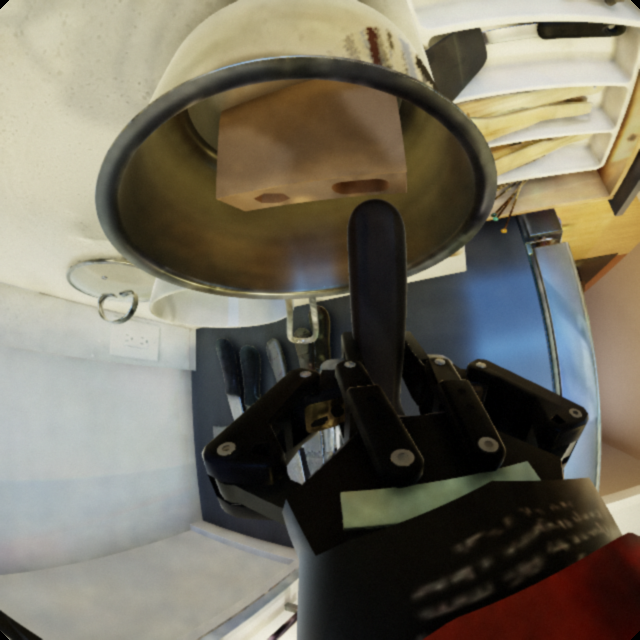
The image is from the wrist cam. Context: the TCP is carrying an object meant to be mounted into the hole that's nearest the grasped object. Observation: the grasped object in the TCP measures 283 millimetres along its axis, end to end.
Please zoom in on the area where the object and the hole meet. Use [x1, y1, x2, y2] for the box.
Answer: [220, 90, 550, 420]
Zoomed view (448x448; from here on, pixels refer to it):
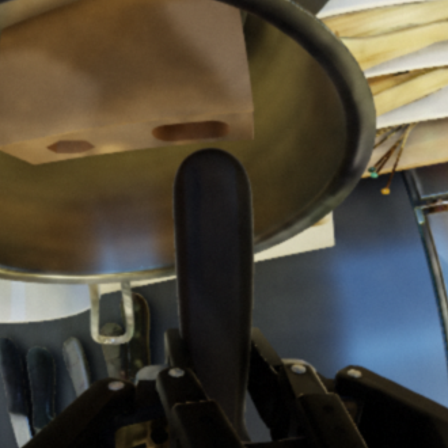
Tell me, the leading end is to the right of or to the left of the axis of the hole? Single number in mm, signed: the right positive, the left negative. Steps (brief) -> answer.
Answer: Leading end at (209, 148), hole at (191, 131)
Gap along the axis ≈ 8.1 mm
Pushed straight in, it lands at (208, 128)
Its miss has a component of 17.0 px to the right
Scale that way ≈ 2.59 px/mm
Offset = 17.0 / 2.59 = 6.6 mm
=> 6.6
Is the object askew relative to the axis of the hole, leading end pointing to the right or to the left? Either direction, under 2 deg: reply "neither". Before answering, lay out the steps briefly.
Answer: Leading end at (209, 148)
50 mm back along its center line: (215, 279)
If it were straight, that would be at (216, 279)
The difference has a component of 0.7 px to the left
At about 2.65 px/mm, that's 0.7 / 2.65 = 0.3 mm
Its rear end leans asin(0.3 / 50) = 0° that way
=> neither
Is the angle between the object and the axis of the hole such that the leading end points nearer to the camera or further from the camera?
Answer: Nearer
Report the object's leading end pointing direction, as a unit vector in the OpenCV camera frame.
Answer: [-0.05, -0.98, -0.17]
